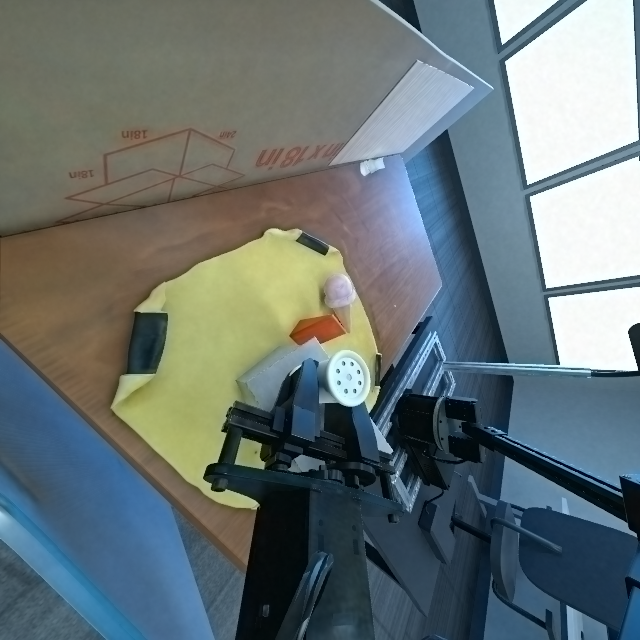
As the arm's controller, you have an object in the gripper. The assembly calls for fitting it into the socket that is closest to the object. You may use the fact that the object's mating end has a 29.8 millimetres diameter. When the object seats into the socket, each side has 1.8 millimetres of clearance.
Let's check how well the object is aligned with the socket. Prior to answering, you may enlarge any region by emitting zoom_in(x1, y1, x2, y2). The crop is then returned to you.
zoom_in(260, 330, 380, 450)
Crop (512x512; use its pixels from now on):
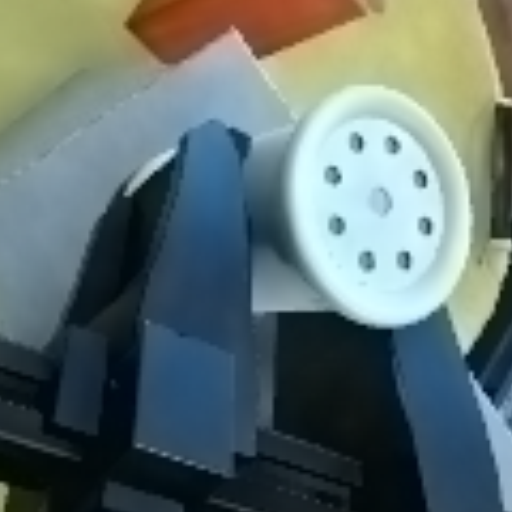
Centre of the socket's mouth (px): x=193, y=248
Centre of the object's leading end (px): x=196, y=236
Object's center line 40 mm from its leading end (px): x=341, y=208
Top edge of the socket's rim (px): x=195, y=150
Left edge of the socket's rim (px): x=96, y=248
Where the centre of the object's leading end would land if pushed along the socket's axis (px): x=189, y=237
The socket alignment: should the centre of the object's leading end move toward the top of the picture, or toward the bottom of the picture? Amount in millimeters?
Down, 1.9 mm
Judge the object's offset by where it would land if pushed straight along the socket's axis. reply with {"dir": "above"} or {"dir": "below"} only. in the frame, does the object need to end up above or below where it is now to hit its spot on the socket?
{"dir": "below"}
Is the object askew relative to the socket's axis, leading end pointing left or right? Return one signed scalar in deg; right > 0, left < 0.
-19.5
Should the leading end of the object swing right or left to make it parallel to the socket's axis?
Right
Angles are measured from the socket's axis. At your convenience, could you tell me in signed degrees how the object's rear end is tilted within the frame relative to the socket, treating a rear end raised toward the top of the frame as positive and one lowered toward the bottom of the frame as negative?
+4.7°
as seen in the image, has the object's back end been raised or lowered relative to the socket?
it's been raised.
